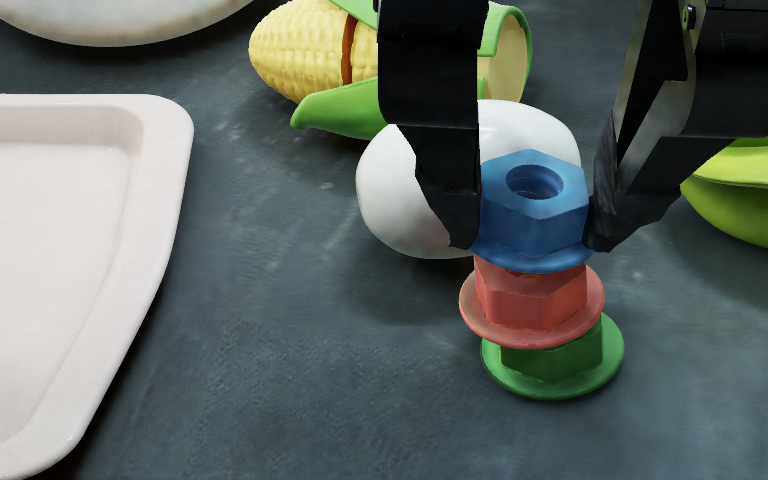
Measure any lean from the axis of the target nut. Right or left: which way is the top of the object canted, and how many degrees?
Right, 9.7 degrees
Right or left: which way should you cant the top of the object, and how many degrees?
Left, 9.7 degrees
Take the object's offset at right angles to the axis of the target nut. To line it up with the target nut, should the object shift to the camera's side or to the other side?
the camera's side
